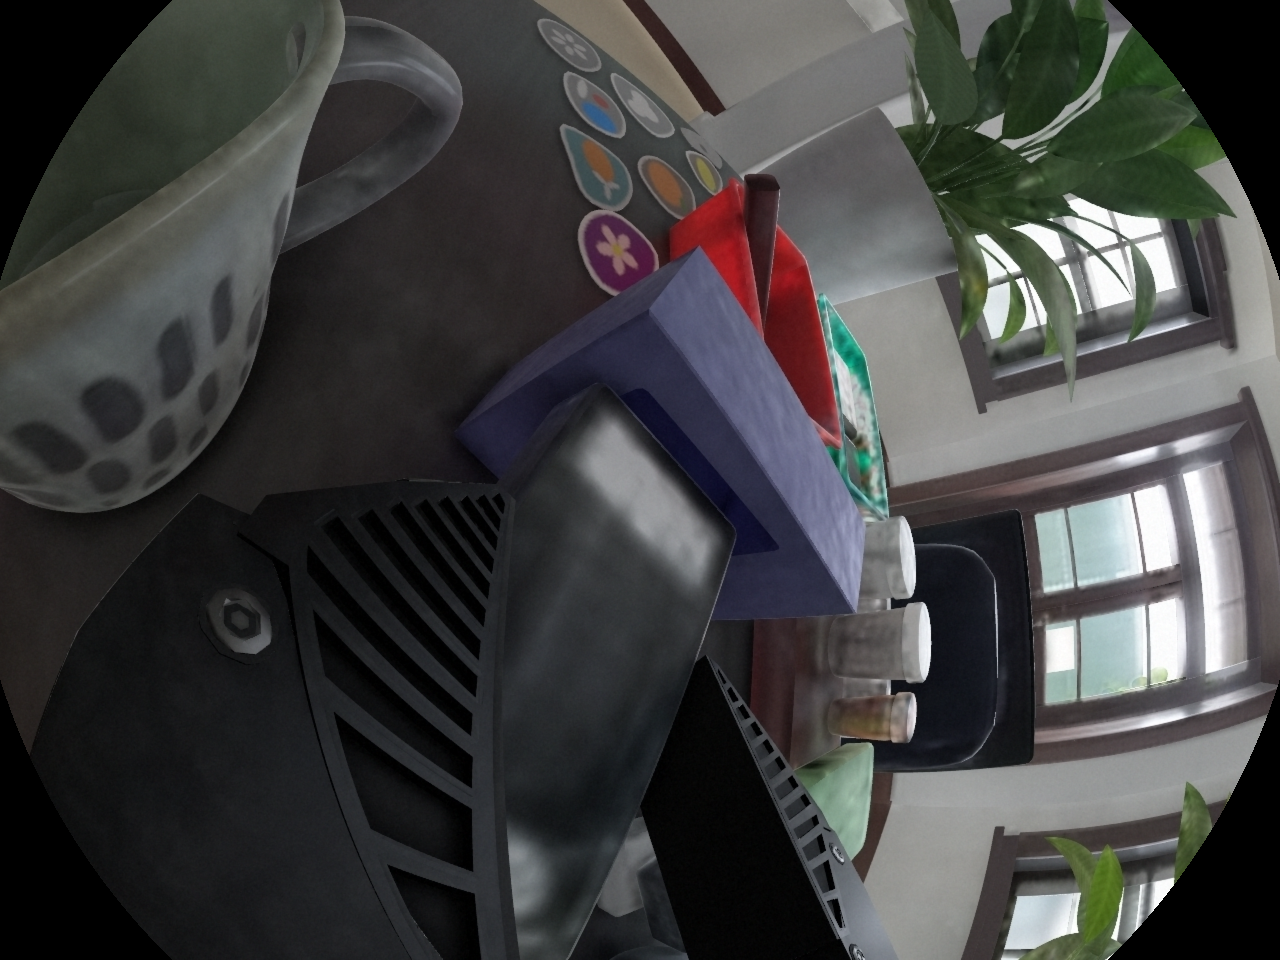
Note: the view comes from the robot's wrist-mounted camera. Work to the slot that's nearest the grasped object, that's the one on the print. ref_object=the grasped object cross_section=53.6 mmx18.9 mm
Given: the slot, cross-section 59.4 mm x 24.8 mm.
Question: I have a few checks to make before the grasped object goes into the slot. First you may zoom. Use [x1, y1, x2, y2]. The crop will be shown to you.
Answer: [180, 120, 960, 900]
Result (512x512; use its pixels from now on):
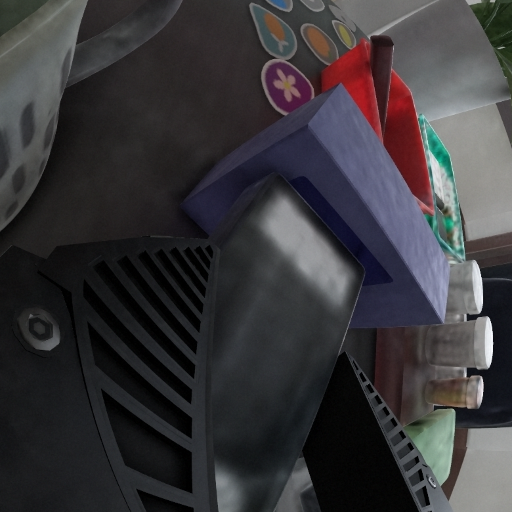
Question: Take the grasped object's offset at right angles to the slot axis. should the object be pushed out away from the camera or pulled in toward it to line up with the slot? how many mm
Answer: pushed out away from the camera, 3.6 mm
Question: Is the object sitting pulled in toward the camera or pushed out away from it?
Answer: Pulled in toward the camera, 3.6 mm.
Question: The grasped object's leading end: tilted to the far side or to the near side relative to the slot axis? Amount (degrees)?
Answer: 1 deg to the far side
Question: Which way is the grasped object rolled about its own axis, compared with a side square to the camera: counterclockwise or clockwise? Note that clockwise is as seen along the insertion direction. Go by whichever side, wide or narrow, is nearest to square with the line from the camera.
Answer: clockwise
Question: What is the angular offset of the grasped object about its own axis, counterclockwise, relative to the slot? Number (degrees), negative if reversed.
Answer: +1
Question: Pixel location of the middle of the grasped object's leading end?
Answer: [310, 228]
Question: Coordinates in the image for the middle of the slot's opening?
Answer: [332, 240]
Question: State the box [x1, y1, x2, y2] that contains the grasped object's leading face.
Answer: [250, 172, 362, 273]
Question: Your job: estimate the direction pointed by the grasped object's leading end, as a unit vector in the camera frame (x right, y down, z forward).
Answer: [0.36, -0.71, 0.60]
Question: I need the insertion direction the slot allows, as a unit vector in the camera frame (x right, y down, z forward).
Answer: [0.36, -0.72, 0.59]
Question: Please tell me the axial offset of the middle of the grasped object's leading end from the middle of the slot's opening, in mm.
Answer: 1.8
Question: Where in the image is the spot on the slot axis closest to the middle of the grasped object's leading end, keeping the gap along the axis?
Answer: [331, 244]
